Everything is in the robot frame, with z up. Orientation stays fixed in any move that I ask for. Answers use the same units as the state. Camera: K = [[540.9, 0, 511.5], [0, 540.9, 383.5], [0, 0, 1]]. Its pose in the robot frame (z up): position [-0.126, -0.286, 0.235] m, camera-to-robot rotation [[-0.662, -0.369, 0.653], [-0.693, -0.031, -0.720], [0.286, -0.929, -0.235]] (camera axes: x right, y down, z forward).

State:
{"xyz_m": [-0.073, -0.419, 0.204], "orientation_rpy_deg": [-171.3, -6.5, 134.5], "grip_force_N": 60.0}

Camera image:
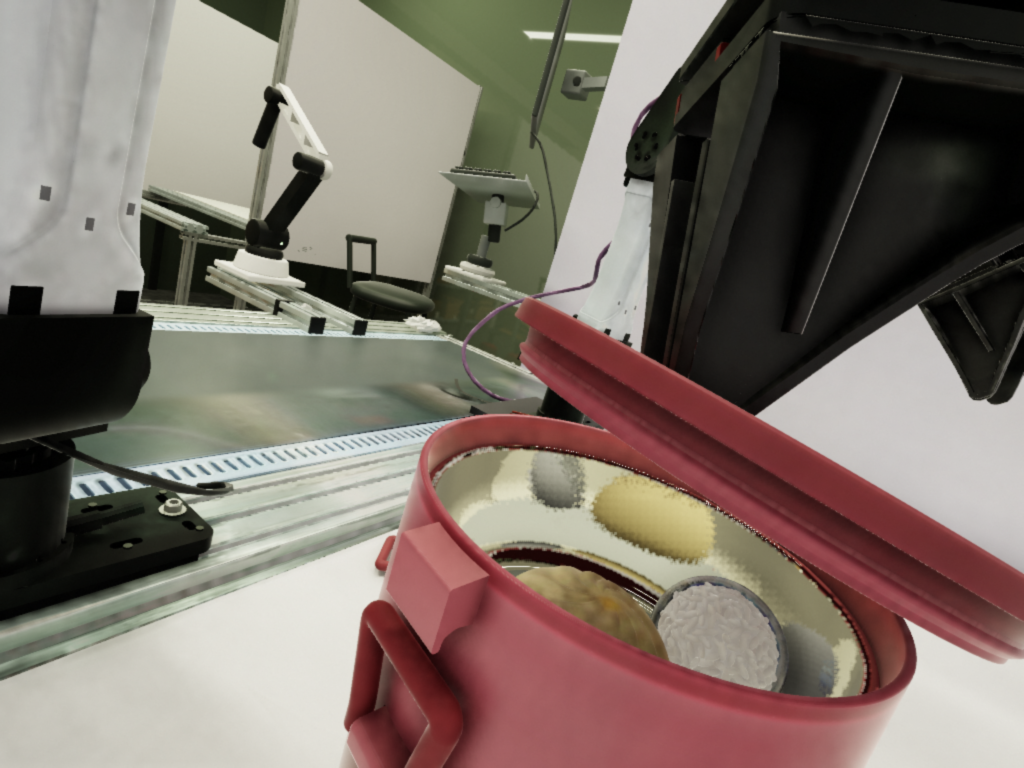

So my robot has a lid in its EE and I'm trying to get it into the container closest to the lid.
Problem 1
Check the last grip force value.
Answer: 60.0 N

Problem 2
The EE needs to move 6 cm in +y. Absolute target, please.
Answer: [-0.073, -0.359, 0.204]

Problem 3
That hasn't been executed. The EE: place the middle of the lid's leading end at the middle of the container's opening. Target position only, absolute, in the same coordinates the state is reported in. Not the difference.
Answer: [-0.056, -0.419, 0.184]
